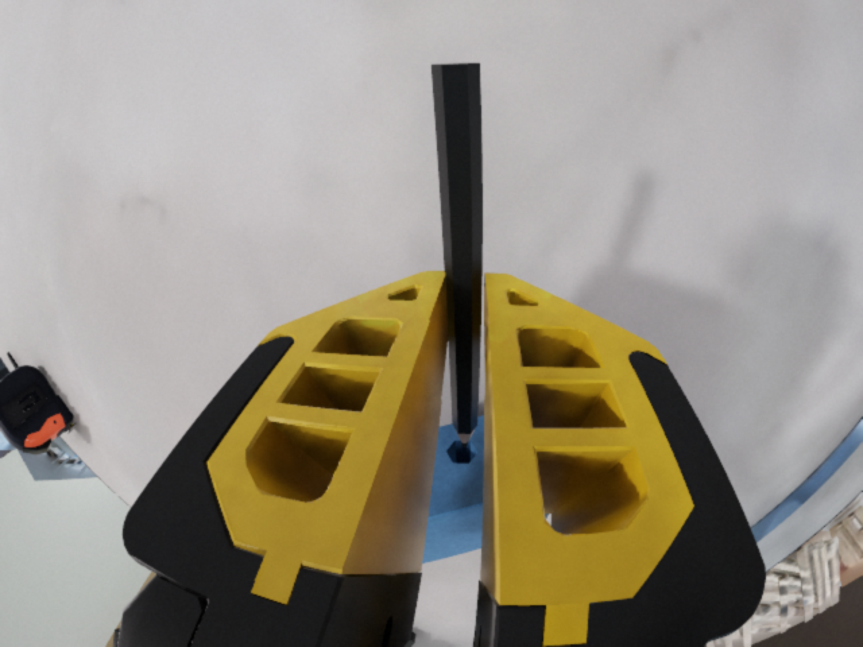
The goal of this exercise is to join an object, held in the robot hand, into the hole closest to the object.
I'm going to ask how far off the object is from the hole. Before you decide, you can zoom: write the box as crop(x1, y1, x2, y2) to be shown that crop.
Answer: crop(370, 370, 510, 510)
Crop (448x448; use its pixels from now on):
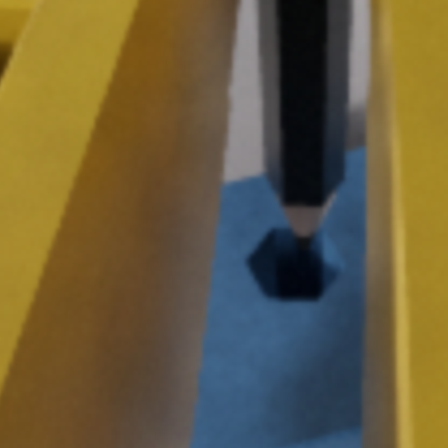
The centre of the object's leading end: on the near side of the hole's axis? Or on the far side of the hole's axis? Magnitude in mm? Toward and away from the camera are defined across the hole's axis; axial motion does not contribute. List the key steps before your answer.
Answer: Leading end at (304, 246), hole at (295, 263)
Gap along the axis ≈ 2.4 mm
Pushed straight in, it lands at (304, 259)
Its miss has a component of 3.5 px to the far side
Scale that way ≈ 8.17 px/mm
Offset = 3.5 / 8.17 = 0.4 mm
Answer: far side, 0.4 mm
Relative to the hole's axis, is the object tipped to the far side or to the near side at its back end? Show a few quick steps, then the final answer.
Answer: If it were straight, the object would be seen about 32° from end-on
It's seen about 30° from end-on
Its back end leans 32 - 30 = 2° to the near side, so its leading end points to the far side
Answer: near side
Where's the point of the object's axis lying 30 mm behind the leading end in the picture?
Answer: (304, 62)
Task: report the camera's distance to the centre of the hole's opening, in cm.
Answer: 12.5 cm
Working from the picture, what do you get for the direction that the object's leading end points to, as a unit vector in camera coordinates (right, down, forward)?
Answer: [0.07, 0.75, 0.66]
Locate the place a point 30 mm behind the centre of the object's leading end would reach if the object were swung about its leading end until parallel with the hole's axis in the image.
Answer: (299, 50)
